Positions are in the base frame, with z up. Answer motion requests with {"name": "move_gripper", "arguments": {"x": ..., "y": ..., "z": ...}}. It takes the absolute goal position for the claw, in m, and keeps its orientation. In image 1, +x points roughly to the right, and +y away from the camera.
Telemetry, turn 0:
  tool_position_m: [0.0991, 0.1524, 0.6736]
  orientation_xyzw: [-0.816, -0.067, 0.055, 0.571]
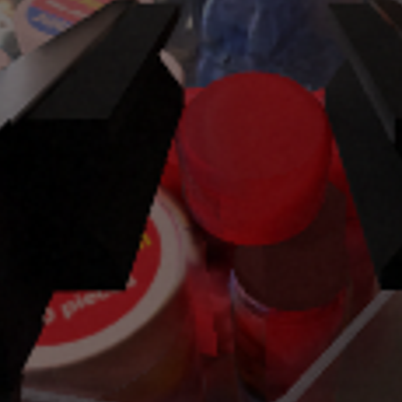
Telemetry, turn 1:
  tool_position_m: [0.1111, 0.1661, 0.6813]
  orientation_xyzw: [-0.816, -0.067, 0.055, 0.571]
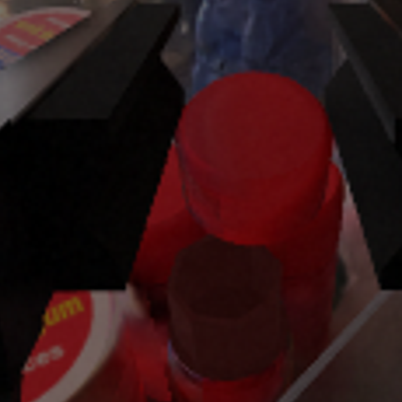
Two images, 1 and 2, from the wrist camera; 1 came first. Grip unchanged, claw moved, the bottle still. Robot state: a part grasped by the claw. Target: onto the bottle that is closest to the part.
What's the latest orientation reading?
[-0.816, -0.067, 0.055, 0.571]
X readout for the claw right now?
0.1111
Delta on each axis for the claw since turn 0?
[0.0120, 0.0137, 0.0077]
